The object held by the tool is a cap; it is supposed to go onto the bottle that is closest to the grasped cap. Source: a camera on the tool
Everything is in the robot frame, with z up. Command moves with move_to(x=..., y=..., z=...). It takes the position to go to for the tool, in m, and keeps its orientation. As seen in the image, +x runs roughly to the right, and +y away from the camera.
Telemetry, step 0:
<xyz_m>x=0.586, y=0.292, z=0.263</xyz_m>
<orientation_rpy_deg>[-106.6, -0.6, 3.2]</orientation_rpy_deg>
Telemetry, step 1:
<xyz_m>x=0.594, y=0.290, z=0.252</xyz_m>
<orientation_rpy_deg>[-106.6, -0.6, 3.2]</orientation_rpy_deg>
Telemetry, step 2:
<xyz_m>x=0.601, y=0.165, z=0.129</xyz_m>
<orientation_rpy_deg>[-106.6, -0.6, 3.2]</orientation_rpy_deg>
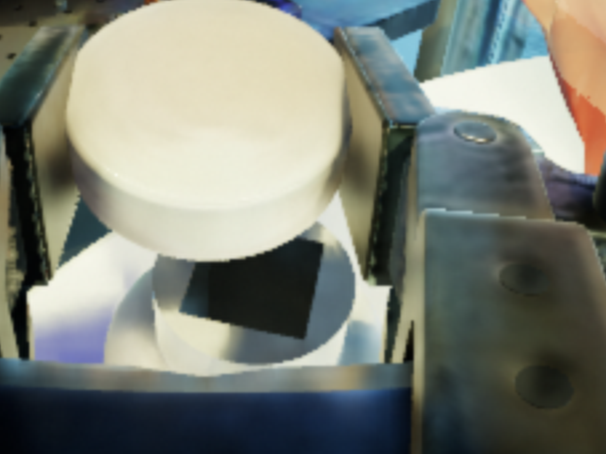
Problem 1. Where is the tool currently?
x=0.601, y=0.165, z=0.129
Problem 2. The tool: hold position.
move_to(x=0.601, y=0.165, z=0.129)
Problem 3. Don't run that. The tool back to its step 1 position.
move_to(x=0.594, y=0.290, z=0.252)
